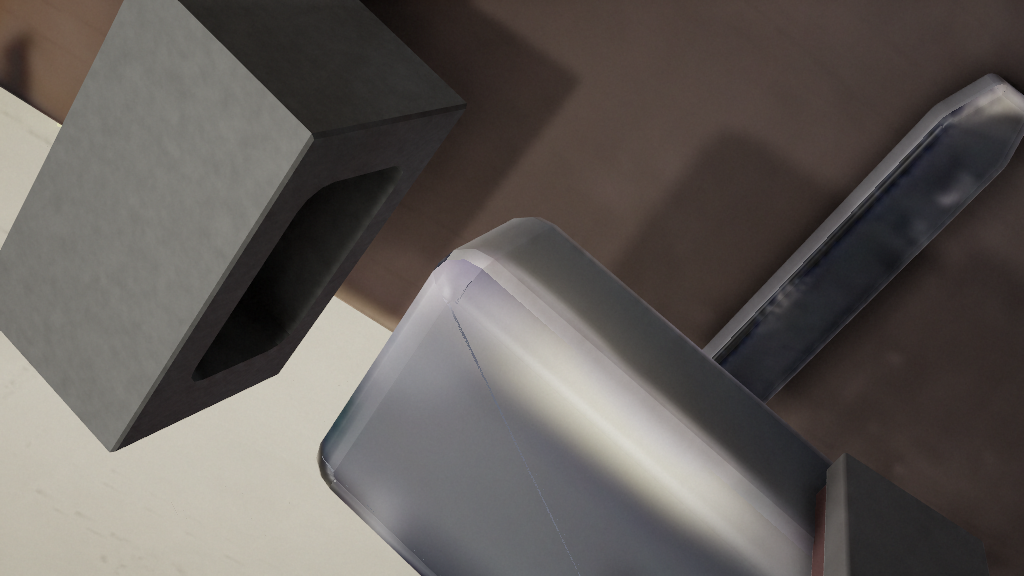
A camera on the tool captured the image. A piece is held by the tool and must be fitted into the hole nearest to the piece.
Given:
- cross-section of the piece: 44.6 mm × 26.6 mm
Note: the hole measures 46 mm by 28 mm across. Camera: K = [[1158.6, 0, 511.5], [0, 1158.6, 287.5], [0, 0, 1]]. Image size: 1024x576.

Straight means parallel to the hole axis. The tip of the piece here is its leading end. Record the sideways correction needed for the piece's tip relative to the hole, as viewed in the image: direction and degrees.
Right, 3°

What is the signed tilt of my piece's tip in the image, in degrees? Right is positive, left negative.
-3°

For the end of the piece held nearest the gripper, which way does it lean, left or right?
right

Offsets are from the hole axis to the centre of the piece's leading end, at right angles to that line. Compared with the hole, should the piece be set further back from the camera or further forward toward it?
Further back

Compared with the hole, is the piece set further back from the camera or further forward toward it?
Further forward
